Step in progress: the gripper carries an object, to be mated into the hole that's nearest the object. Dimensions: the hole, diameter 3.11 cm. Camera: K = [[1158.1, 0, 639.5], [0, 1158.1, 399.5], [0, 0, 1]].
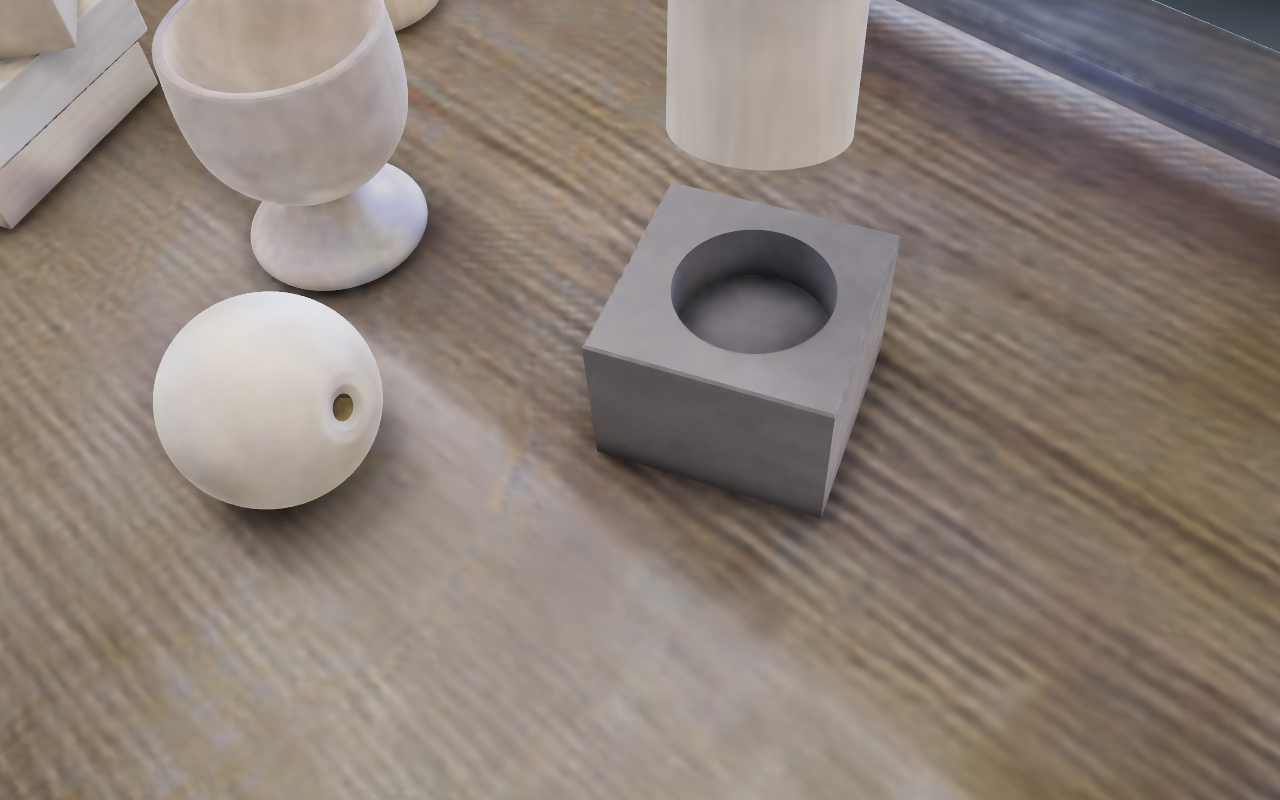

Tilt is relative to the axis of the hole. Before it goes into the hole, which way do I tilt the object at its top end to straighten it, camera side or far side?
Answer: Camera side
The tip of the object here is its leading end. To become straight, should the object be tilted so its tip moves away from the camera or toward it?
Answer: It should be tilted so its tip moves away from the camera.
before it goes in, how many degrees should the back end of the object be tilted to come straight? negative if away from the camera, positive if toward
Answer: +15.7°
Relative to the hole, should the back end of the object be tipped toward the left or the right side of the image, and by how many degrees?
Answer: Toward the left side, 1.7 degrees
